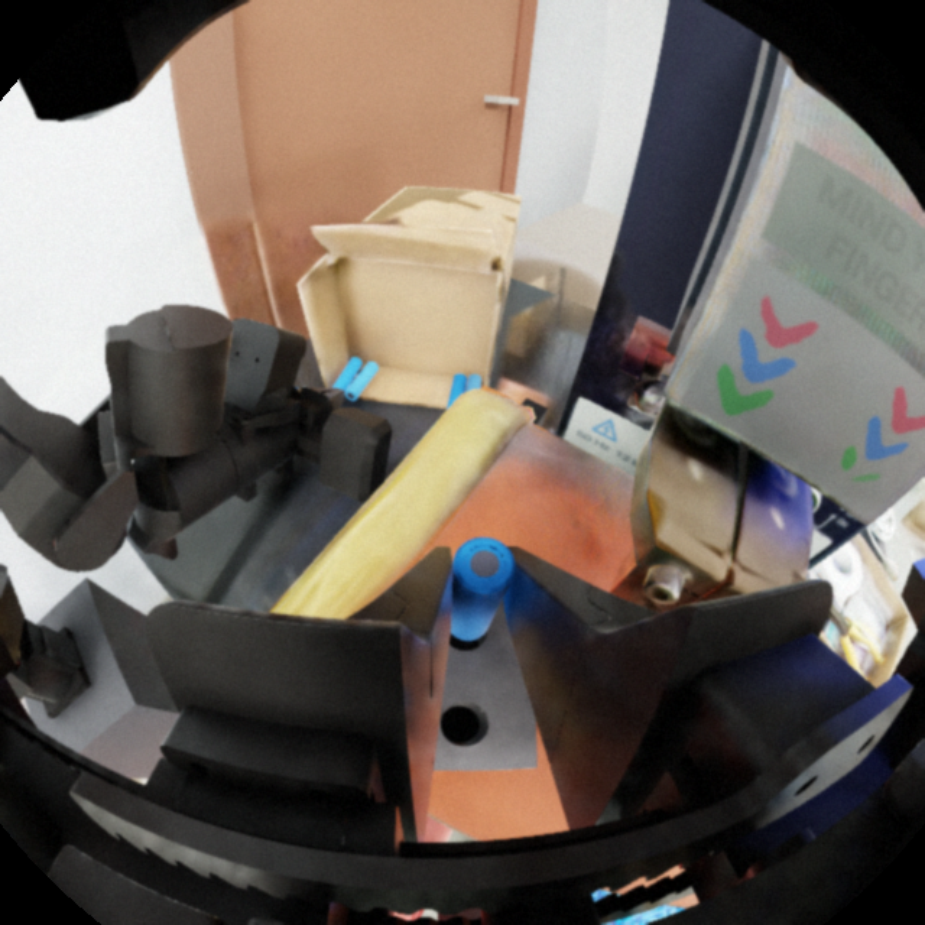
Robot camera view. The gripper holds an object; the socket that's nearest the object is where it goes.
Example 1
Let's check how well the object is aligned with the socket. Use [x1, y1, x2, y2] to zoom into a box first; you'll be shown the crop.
[390, 520, 540, 670]
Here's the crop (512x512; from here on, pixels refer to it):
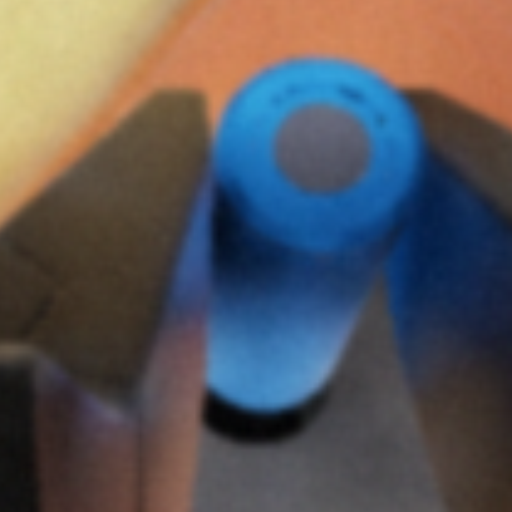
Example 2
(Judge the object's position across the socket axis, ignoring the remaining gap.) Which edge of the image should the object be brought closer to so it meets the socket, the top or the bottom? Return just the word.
bottom
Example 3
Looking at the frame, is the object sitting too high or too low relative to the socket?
Too high
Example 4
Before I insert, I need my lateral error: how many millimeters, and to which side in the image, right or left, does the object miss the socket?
0.9 mm, right
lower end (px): [264, 343]
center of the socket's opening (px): [255, 371]
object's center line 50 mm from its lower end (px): [322, 146]
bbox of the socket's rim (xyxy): [178, 299, 331, 444]
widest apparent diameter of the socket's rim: 154 px
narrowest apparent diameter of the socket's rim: 145 px
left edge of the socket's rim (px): [177, 369]
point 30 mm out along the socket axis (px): [280, 280]
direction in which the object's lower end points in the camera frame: [-0.06, 0.61, 0.79]
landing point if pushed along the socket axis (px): [263, 344]
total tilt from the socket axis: 0°
